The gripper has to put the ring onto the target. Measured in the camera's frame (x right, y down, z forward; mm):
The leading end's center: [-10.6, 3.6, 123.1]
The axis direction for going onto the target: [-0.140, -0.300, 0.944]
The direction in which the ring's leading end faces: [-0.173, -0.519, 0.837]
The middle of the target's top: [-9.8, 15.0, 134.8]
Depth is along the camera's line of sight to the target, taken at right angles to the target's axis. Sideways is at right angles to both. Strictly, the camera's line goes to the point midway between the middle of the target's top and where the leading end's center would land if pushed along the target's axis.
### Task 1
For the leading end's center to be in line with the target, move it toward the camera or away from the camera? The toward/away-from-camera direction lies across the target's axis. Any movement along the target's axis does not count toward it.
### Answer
Away
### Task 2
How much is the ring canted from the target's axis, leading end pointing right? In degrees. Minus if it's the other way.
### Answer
-0.2
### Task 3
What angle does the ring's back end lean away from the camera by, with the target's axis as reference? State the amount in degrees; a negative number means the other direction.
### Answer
+14.1
